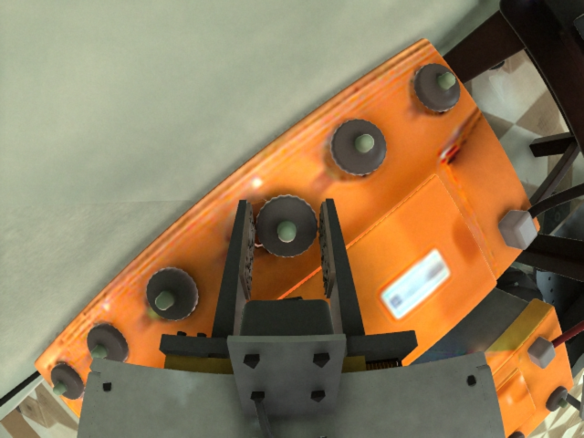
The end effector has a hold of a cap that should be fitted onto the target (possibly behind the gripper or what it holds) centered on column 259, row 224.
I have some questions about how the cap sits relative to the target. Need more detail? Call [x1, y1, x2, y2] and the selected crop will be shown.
[190, 120, 360, 290]
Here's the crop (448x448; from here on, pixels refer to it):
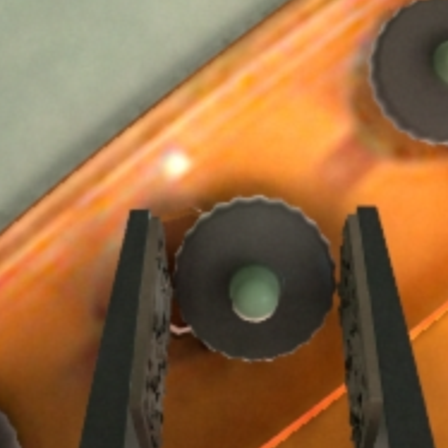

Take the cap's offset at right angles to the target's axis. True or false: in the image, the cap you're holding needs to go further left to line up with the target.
True

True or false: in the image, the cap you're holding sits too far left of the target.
False

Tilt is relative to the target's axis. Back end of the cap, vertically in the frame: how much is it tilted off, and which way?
7°, down

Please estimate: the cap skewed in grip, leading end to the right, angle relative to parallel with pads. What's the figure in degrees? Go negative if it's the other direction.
0
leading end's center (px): (254, 275)
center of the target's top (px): (183, 274)
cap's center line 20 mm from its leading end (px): (254, 296)
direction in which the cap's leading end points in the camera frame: [-0.02, -0.19, 0.98]
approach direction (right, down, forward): [-0.04, -0.07, 1.00]
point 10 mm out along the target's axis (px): (180, 278)
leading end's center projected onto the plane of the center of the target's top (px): (254, 273)
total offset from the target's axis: 16 mm
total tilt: 7°
